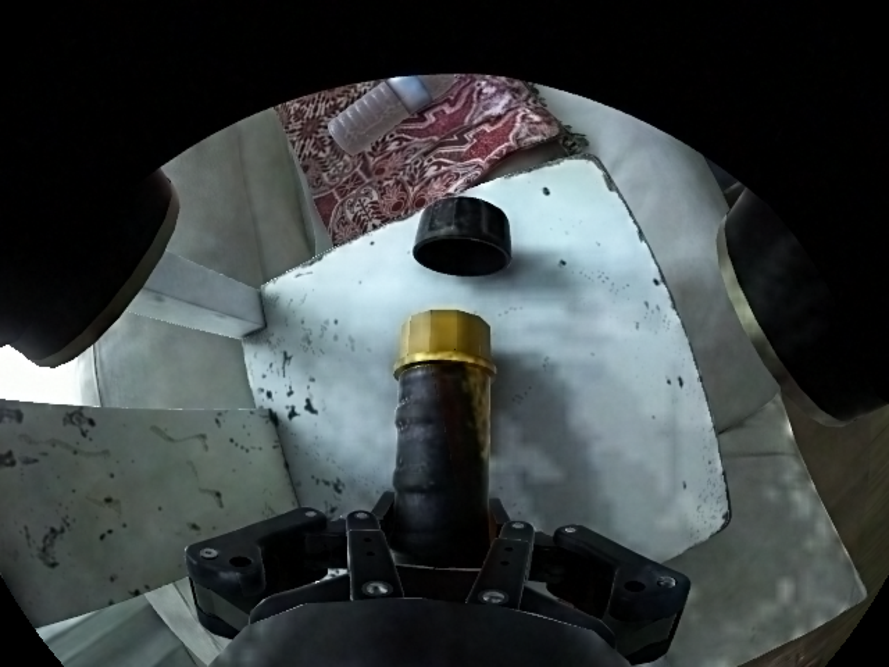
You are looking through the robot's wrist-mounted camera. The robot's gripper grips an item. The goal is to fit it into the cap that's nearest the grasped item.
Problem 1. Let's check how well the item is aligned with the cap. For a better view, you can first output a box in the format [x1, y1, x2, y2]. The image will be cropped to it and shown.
[240, 100, 720, 580]
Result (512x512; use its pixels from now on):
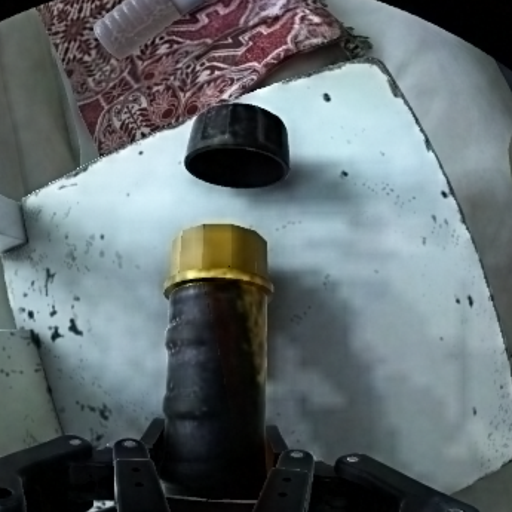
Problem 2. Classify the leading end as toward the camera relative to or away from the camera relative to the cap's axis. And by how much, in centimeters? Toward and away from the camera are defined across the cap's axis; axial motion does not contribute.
away, 0.86 cm
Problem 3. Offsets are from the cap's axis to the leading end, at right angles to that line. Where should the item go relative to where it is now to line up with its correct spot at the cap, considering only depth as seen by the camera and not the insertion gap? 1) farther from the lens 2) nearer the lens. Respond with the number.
2
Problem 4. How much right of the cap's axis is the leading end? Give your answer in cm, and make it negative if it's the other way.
-0.48
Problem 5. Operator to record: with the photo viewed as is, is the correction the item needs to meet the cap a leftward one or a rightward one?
Rightward
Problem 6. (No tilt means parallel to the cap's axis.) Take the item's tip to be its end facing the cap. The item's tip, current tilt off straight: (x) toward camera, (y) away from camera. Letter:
y
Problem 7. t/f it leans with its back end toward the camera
true
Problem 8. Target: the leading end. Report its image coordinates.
(220, 246)
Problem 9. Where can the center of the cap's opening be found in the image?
(236, 169)
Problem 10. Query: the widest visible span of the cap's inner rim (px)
96 px
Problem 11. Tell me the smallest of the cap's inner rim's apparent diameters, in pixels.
39 px
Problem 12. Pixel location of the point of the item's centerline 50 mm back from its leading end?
(217, 349)
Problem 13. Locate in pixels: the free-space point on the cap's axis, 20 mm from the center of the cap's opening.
(233, 208)
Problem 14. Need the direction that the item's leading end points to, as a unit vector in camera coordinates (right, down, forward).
[0.02, -0.90, 0.43]
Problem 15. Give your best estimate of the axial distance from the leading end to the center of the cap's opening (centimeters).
3.72 cm
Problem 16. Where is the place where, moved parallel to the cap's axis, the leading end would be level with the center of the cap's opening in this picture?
(226, 175)
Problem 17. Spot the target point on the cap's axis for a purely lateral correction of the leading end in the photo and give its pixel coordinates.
(230, 243)
